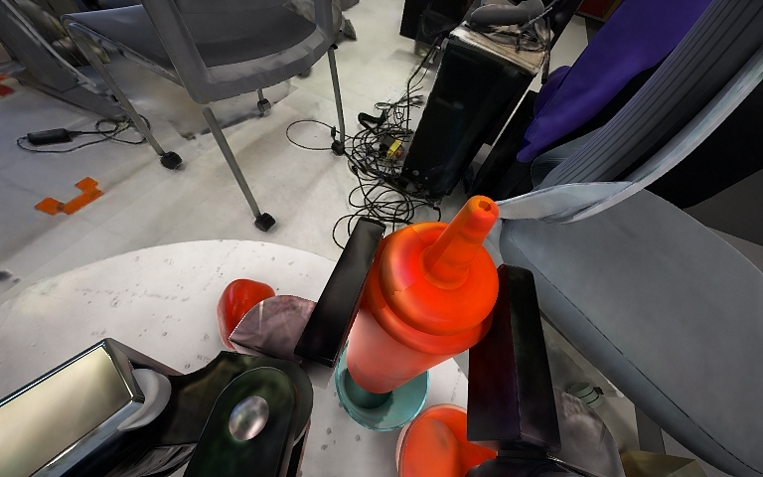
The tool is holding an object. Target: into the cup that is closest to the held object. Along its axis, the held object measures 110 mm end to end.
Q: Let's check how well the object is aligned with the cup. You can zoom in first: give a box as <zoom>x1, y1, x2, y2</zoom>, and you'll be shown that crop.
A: <zoom>300, 210, 550, 460</zoom>
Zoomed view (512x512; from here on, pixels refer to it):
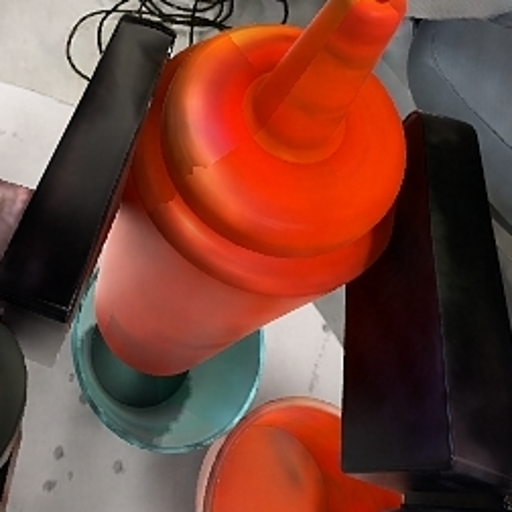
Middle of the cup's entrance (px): (170, 334)
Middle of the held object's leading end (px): (161, 297)
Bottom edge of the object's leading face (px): (161, 376)
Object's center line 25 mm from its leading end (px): (180, 280)
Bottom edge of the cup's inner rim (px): (171, 450)
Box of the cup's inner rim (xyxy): [76, 241, 260, 446]
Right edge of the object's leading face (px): (227, 298)
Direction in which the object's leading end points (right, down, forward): [-0.17, 0.53, 0.83]
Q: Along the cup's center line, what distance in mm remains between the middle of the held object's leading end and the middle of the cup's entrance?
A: Can't tell exactly from nearly end-on: probably 0 to 5 mm. A look from the side would settle it.
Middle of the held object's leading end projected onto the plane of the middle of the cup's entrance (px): (160, 298)
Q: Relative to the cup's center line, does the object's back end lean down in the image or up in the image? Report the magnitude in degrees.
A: 0 deg
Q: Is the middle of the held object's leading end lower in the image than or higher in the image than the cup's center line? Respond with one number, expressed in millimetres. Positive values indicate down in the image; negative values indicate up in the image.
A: -8.1
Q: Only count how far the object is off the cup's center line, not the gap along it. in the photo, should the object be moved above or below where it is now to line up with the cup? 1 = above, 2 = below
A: 2
